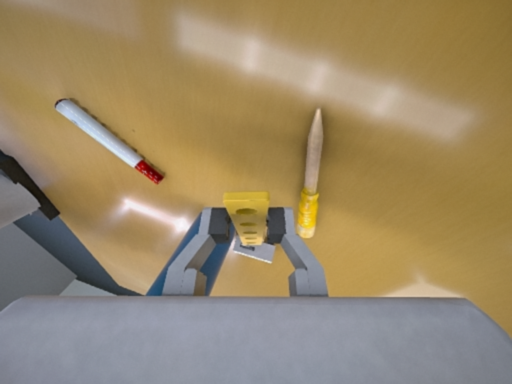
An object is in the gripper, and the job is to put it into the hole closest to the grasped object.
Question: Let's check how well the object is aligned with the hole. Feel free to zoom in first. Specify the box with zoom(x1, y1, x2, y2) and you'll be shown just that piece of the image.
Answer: zoom(210, 190, 310, 290)
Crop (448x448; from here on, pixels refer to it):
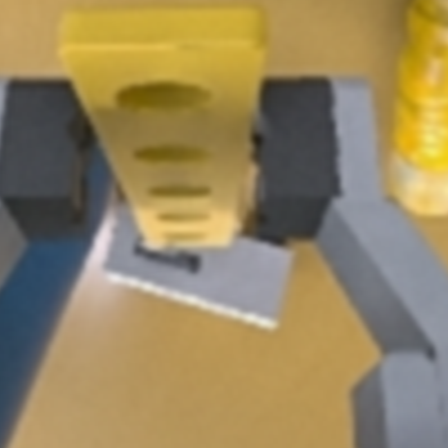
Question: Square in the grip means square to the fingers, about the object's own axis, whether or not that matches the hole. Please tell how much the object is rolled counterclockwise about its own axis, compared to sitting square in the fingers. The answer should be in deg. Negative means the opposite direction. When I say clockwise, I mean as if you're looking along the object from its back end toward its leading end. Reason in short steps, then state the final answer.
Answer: Across its leading end, its midline runs from (148, 236) to (227, 236)
Square in the fingers, that would run from (148, 236) to (227, 237)
So it's rolled about 0°
Answer: 0
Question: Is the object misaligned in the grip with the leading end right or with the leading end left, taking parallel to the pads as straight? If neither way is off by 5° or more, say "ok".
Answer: ok
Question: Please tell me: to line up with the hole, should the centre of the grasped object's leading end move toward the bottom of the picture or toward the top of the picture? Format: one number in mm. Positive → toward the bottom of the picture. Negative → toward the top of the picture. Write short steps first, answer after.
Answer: Leading end at (188, 236), hole at (167, 255)
Gap along the axis ≈ 61.1 mm
Pushed straight in, it lands at (193, 266)
Its miss has a component of 10.7 px toward the bottom of the picture
Scale that way ≈ 2.99 px/mm
Offset = 10.7 / 2.99 = 3.6 mm
Answer: -3.6
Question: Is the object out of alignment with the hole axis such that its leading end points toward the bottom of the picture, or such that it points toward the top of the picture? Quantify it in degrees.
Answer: 1° up
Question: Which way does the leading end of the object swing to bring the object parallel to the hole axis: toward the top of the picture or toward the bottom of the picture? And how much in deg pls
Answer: 1° down
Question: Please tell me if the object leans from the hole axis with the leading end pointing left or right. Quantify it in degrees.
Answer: 1° left
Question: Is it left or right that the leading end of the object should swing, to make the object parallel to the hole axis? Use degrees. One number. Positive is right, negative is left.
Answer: 1
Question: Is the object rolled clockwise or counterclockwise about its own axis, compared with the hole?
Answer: Counterclockwise
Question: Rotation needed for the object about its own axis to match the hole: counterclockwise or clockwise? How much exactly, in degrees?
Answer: 16° clockwise
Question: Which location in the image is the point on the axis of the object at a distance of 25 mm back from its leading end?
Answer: (187, 222)
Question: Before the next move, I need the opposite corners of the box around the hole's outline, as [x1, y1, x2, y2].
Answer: [132, 237, 202, 273]
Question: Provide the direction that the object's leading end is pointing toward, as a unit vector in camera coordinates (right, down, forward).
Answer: [-0.01, 0.40, 0.92]
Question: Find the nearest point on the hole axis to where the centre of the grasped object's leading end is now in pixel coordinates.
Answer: (155, 223)
